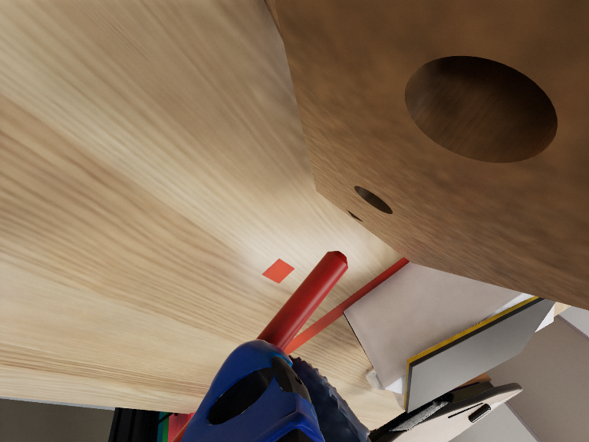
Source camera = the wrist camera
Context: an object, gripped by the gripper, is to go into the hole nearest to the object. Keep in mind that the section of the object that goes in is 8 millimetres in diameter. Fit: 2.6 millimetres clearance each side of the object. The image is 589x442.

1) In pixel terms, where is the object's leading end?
(341, 254)
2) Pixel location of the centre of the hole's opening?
(372, 200)
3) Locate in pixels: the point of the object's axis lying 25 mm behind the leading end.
(289, 320)
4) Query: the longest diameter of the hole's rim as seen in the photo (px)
47 px
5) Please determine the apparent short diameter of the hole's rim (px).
11 px
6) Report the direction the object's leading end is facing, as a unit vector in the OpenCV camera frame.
[0.65, -0.73, 0.21]
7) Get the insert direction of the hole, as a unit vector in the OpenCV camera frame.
[0.61, -0.79, -0.02]
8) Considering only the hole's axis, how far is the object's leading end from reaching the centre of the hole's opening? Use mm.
17.9 mm
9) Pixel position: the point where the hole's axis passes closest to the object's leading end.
(334, 249)
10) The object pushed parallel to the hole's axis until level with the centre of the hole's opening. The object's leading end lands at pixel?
(377, 209)
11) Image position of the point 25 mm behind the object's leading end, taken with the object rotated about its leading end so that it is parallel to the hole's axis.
(292, 317)
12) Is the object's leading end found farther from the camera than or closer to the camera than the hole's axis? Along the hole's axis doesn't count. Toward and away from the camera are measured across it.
farther
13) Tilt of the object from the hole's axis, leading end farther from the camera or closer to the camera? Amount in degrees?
farther, 13.6°
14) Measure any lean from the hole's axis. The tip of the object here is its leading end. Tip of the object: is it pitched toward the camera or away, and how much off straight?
Away, 13.6°
